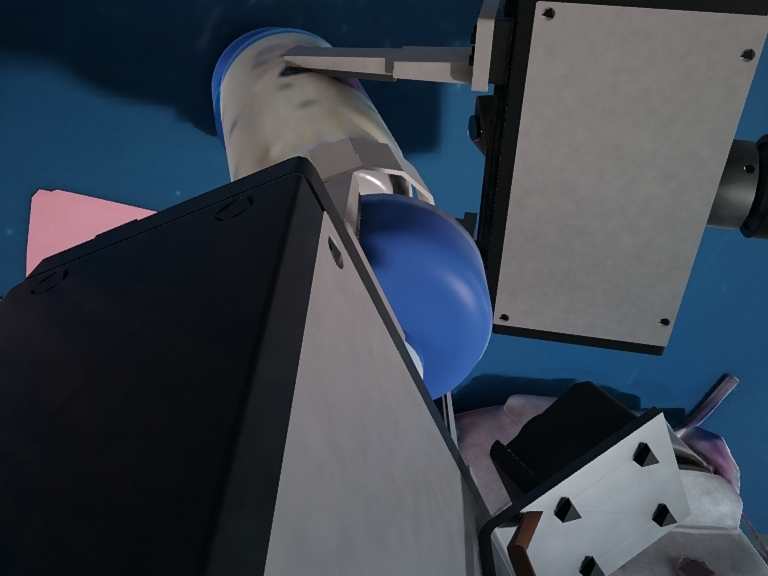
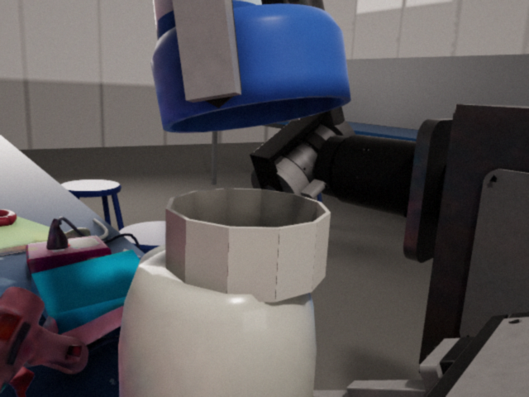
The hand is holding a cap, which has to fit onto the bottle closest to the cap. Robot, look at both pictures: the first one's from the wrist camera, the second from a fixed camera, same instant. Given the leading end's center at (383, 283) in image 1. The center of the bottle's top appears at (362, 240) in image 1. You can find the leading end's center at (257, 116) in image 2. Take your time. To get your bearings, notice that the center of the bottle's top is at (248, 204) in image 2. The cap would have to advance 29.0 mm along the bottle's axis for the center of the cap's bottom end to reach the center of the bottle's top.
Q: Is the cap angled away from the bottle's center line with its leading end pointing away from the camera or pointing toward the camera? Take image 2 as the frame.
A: Toward
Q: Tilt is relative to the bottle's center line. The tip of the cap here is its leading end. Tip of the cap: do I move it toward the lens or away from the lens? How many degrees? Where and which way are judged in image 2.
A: Away from the lens, 10°
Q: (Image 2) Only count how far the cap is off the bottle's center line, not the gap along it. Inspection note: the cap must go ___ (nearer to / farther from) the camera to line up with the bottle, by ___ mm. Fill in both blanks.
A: Nearer to, 1.6 mm
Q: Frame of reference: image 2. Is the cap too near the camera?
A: No
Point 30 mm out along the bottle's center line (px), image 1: (383, 291)
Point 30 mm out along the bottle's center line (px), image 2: (251, 113)
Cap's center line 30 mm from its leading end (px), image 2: (242, 22)
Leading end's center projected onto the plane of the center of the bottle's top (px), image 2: (253, 203)
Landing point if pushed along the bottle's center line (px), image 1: (363, 234)
